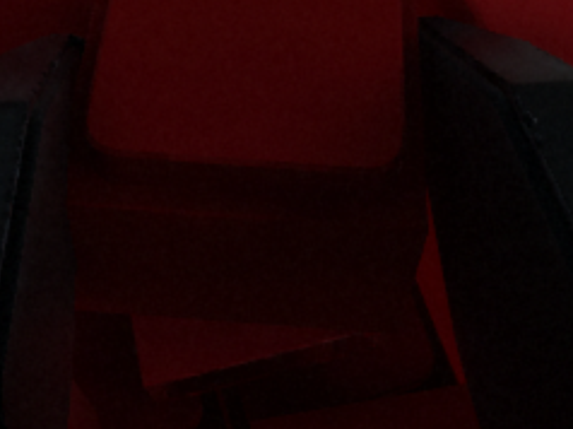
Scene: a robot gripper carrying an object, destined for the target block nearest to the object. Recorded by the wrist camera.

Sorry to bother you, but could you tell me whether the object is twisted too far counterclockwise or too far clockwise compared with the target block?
Clockwise

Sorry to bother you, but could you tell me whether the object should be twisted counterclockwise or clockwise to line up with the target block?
Counterclockwise

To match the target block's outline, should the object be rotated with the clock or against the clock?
against

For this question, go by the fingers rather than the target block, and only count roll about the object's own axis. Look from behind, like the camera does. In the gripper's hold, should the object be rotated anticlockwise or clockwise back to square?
It should be rotated anticlockwise by 8 degrees.

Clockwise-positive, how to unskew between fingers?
-8°

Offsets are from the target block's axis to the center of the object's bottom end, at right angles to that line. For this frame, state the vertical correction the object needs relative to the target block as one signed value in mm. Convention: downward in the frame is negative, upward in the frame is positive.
-3.7 mm

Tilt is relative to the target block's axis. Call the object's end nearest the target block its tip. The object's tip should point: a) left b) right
b

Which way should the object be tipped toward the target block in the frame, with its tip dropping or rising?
rising

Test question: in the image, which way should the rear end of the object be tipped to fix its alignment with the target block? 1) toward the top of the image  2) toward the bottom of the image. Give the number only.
2
